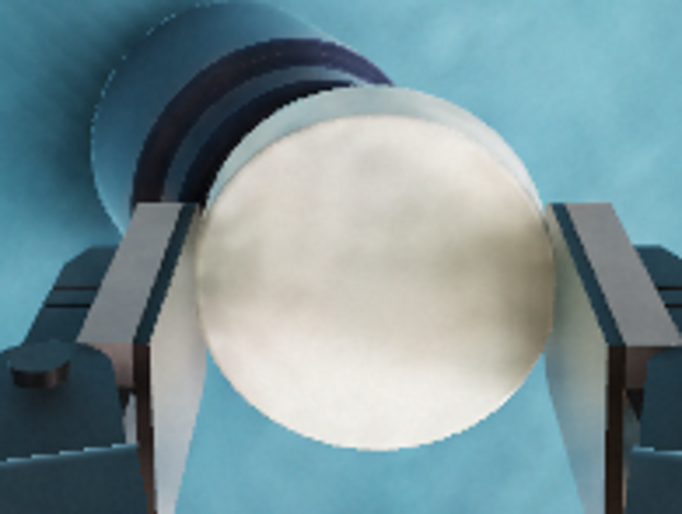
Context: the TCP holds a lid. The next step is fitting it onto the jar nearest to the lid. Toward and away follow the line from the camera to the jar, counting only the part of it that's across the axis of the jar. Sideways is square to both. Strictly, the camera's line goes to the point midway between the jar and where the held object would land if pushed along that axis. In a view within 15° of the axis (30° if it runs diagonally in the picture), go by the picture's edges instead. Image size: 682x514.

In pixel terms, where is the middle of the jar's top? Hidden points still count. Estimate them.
(315, 221)
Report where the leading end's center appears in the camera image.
(373, 246)
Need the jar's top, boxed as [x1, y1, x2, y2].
[182, 85, 439, 353]
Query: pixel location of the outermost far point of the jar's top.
(400, 301)
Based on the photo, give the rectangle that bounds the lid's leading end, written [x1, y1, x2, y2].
[201, 83, 545, 400]
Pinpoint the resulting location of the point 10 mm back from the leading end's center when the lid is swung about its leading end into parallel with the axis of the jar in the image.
(411, 282)
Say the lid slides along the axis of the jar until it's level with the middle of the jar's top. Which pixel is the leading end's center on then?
(339, 215)
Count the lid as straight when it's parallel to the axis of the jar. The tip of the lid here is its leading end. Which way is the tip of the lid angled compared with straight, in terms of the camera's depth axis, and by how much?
Away from the camera, 16°
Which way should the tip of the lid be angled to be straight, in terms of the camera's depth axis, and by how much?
Toward the camera, 16°
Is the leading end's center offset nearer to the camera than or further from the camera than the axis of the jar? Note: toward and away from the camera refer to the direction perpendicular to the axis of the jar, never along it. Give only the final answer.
further
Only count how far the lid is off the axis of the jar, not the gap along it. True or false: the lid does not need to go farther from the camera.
True
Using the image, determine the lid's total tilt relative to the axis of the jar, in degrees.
25°
